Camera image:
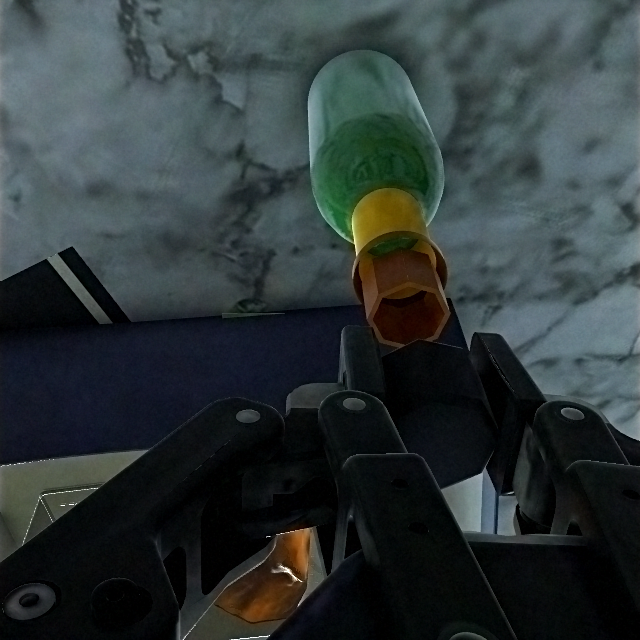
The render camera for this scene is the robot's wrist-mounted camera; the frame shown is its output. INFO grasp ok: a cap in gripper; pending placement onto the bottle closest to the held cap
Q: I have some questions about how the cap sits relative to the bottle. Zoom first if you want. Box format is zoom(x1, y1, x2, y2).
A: zoom(260, 240, 530, 510)
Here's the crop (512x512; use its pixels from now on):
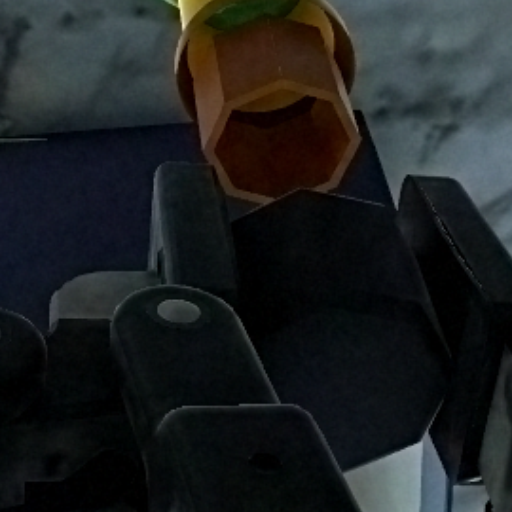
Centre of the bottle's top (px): [282, 146]
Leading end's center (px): [306, 273]
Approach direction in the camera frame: [-0.03, -0.58, 0.82]
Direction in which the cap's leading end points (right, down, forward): [-0.02, -0.52, 0.85]
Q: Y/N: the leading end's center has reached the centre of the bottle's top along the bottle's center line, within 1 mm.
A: No
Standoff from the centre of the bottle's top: 28.3 mm
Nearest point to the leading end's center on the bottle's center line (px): [312, 279]
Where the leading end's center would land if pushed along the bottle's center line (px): [277, 140]
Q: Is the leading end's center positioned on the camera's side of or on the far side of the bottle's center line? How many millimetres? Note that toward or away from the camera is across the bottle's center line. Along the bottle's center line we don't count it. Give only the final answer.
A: Camera's side, 1.0 mm
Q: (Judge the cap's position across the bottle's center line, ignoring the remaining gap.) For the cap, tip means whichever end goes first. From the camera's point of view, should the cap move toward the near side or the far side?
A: Toward the far side.
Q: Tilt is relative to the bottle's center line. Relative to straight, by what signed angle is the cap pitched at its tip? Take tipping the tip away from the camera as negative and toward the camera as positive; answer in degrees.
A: -4°
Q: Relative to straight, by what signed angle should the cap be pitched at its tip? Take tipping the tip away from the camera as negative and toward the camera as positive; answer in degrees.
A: +4°
